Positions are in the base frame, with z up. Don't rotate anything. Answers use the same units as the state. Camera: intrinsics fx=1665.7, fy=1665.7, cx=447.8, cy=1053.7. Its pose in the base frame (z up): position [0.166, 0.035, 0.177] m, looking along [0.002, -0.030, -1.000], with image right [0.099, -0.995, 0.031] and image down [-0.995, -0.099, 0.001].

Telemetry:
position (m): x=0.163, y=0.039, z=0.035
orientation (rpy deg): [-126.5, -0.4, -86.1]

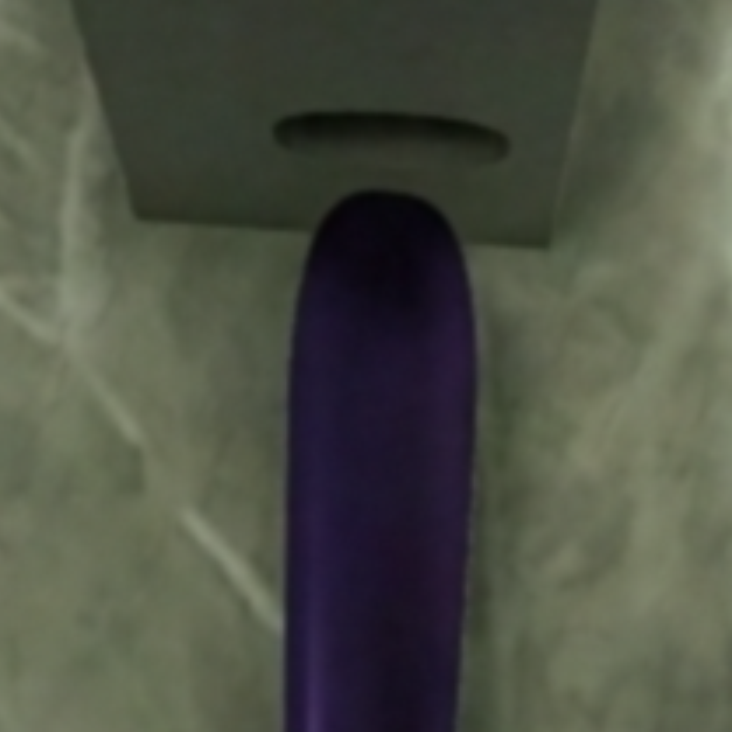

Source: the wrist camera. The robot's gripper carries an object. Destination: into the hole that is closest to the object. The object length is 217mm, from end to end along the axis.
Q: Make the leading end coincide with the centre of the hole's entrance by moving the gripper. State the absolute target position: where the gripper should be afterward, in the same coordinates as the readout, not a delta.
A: x=0.170, y=0.039, z=0.031

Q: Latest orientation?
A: [-126.5, -0.4, -86.1]
